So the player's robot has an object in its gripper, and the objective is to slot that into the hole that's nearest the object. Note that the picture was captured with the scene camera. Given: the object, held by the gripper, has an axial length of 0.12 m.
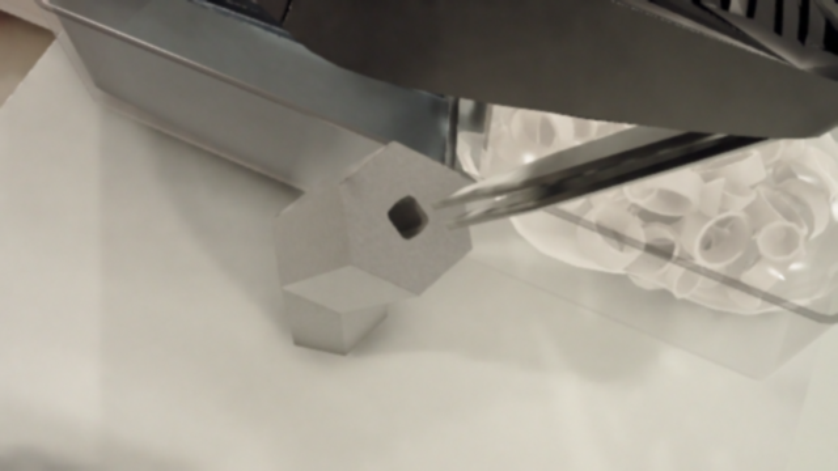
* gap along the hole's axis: 32.0 mm
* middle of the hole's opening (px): (408, 217)
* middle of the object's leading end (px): (440, 215)
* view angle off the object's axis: 29°
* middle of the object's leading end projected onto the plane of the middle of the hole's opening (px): (371, 239)

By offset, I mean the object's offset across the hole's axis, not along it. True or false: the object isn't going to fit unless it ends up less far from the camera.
False

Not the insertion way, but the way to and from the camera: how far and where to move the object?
10.2 mm farther from the camera
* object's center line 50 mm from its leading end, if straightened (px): (601, 157)

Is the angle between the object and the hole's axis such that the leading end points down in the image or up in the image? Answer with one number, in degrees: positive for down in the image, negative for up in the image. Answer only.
-1
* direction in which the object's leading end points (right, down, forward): [-0.44, 0.13, 0.89]
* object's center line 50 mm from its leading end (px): (603, 164)
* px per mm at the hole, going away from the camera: 4.0
